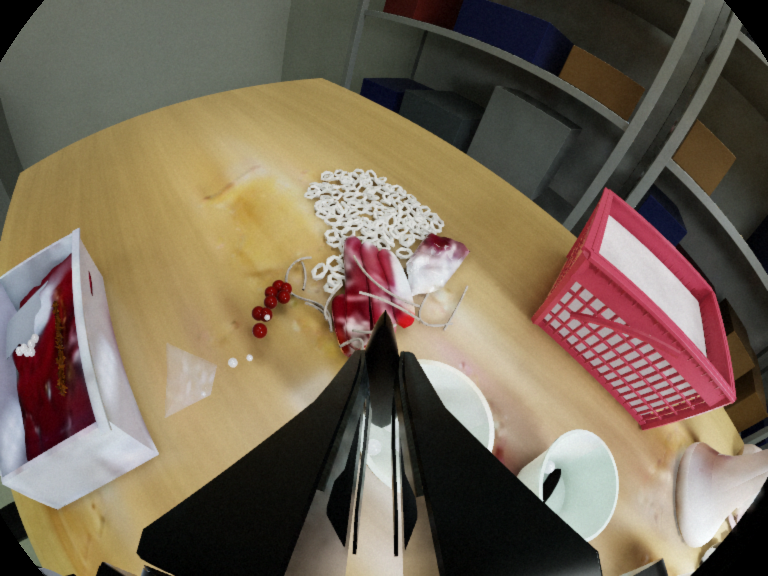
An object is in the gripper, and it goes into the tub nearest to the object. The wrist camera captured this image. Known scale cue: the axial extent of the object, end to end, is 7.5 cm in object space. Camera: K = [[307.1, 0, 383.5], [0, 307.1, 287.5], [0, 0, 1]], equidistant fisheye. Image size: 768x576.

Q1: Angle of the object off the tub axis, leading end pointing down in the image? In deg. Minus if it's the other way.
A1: 8

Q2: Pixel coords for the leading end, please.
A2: [381, 422]

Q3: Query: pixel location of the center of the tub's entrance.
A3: [430, 425]

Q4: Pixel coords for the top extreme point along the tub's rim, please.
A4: [426, 364]

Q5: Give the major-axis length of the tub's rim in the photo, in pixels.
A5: 131 px

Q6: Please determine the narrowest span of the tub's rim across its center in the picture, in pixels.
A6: 123 px

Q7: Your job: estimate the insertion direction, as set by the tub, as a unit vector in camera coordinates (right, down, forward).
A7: [-0.23, 0.60, 0.76]

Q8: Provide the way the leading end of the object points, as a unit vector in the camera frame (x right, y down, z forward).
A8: [-0.01, 0.73, 0.69]

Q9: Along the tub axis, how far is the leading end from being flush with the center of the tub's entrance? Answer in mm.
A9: 2.8 mm

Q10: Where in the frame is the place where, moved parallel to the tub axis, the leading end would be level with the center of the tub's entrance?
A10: [380, 423]

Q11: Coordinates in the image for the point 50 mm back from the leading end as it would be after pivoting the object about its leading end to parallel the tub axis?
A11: [415, 387]
